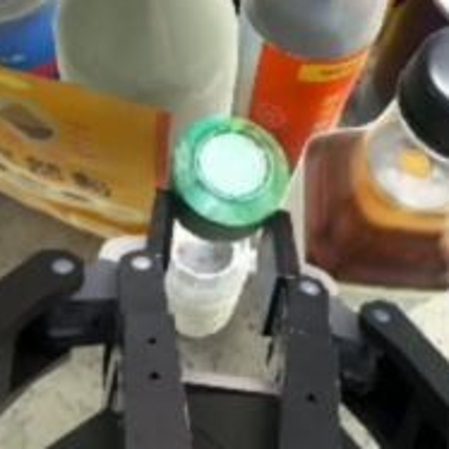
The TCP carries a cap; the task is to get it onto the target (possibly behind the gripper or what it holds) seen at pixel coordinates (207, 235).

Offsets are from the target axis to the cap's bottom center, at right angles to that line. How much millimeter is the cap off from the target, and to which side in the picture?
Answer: 2 mm to the right

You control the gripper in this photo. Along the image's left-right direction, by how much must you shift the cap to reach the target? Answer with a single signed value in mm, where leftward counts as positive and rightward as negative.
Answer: +2 mm

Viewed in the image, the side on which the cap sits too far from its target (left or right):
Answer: Right

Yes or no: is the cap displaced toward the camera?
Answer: No

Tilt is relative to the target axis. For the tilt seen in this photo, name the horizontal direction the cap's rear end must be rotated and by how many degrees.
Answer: Left, 8°

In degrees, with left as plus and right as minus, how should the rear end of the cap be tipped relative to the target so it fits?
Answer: +8°
